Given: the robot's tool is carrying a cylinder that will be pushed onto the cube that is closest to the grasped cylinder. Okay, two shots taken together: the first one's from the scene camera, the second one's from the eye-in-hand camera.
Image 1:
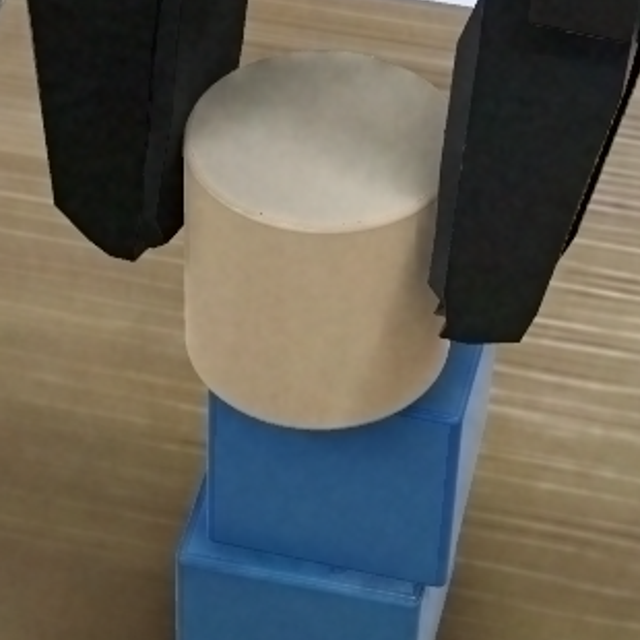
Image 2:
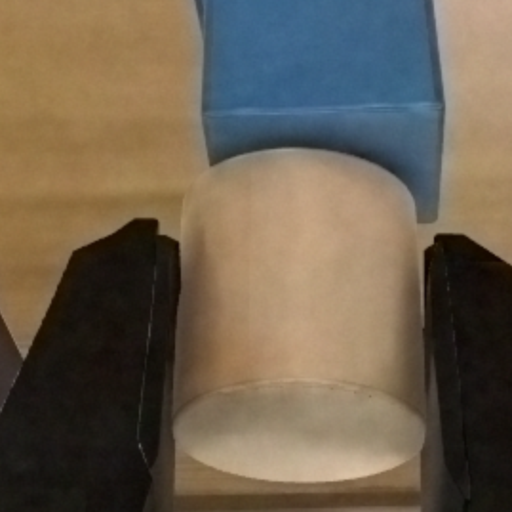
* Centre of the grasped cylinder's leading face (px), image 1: [318, 335]
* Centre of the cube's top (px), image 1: [362, 310]
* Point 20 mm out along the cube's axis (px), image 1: [369, 177]
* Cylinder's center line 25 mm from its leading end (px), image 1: [322, 163]
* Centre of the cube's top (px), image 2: [325, 172]
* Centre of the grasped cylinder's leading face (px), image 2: [298, 207]
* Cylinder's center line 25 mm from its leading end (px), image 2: [298, 402]
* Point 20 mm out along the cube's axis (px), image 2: [329, 327]
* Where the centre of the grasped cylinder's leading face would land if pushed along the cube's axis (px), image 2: [298, 199]
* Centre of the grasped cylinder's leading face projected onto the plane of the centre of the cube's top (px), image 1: [317, 342]
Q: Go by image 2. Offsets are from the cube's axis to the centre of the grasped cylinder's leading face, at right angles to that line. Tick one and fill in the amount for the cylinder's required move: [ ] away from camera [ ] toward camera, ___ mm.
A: Toward camera, 6 mm
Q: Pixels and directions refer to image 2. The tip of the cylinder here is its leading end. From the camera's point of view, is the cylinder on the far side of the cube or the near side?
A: The far side
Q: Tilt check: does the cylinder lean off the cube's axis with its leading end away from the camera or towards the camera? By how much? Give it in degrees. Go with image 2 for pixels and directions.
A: 0°
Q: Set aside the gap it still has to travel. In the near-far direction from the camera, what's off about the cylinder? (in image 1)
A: It's too near the camera.
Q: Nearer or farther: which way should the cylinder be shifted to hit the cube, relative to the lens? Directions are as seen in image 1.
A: Farther
